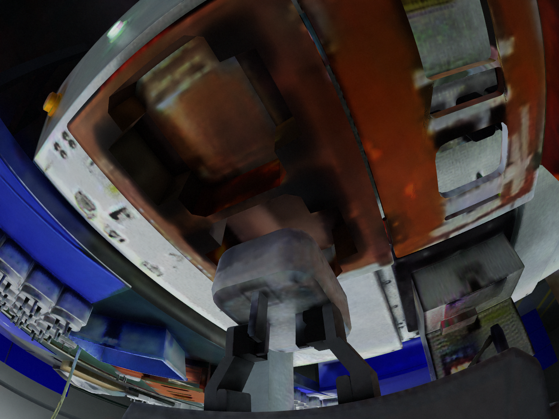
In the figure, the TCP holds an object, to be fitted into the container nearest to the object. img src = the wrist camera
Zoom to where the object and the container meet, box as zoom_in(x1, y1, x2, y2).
zoom_in(150, 119, 450, 419)
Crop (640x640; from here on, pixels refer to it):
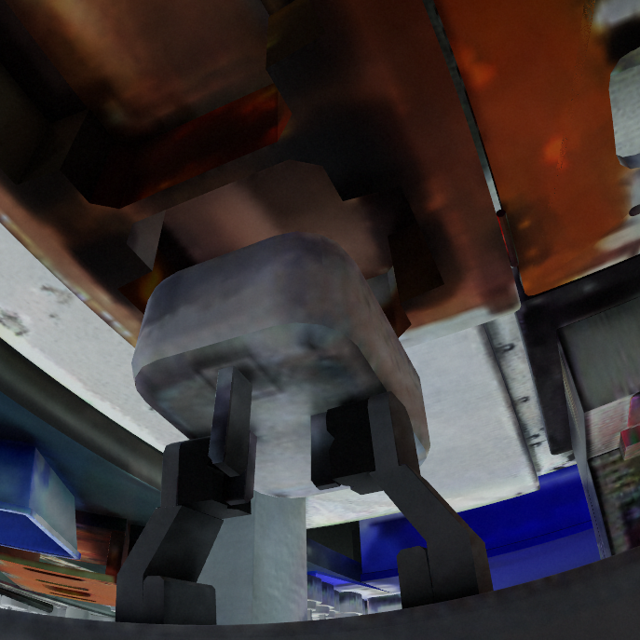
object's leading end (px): x=294, y=342
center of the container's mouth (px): x=280, y=289
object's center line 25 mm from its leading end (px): x=294, y=417
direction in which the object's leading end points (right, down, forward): [0.03, -0.58, 0.81]
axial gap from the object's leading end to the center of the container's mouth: 19.9 mm
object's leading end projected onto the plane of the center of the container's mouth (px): x=293, y=288
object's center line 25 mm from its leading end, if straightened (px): x=296, y=421

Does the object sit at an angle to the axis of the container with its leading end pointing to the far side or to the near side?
far side

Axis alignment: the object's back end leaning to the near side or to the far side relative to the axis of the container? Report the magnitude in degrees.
5° to the near side

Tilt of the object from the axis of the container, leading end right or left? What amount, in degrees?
1° right

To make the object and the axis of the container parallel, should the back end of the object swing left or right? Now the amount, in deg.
1° right

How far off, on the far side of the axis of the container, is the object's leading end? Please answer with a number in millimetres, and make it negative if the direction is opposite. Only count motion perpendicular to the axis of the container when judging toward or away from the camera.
-0.5
